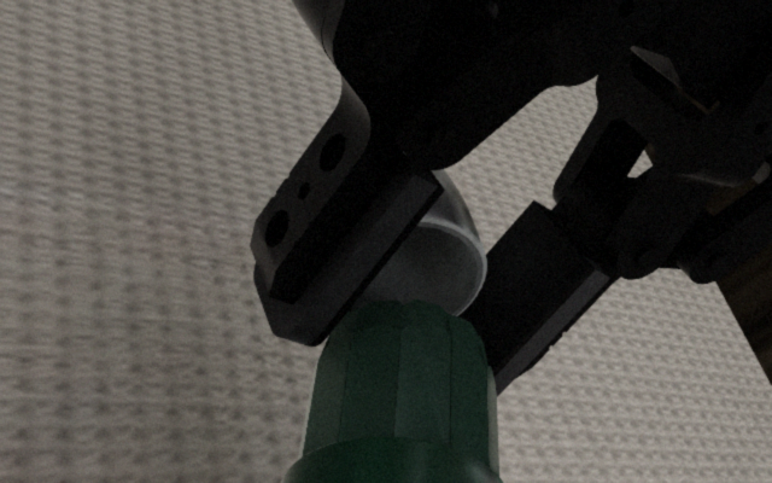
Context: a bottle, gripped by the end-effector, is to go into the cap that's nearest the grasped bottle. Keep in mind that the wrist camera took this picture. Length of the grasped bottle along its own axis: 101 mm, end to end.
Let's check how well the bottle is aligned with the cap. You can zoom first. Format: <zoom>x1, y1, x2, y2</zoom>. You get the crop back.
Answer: <zoom>220, 93, 610, 483</zoom>
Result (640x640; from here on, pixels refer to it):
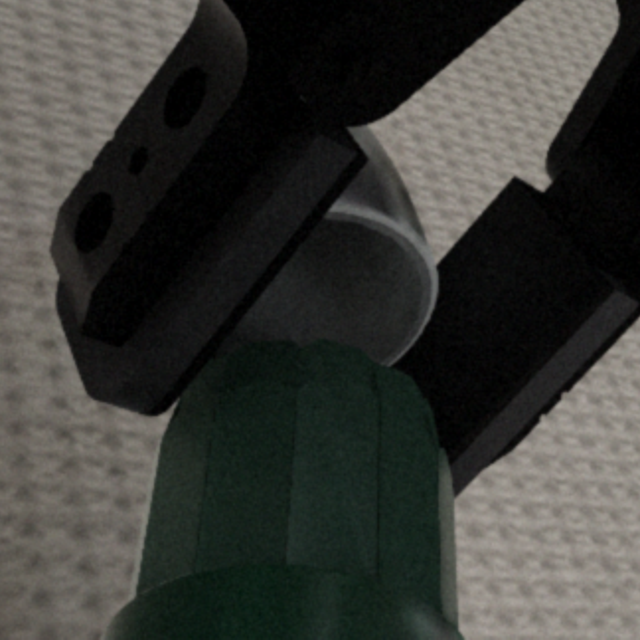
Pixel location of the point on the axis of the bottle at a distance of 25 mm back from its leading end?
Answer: (291, 617)
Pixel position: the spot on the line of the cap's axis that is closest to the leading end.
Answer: (304, 409)
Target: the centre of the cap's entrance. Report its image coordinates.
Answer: (281, 319)
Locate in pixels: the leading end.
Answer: (304, 426)
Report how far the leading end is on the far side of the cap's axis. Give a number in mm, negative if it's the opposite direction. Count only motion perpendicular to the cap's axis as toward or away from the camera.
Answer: 3.3
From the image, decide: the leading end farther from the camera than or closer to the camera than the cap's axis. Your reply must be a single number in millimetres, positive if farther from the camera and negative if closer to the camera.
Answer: 3.3
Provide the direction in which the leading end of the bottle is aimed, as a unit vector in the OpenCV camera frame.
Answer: [0.07, -0.67, 0.74]
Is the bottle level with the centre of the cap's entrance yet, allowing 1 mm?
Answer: no
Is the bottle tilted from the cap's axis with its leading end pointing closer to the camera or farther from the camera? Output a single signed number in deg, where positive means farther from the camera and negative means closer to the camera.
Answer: 9
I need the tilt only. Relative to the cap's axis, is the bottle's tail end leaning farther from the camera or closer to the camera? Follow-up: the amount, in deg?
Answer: closer, 9°
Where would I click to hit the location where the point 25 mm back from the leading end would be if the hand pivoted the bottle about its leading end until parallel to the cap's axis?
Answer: (356, 626)
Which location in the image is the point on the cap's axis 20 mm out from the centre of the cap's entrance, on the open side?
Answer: (318, 460)
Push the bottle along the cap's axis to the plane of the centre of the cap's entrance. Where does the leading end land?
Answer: (281, 337)
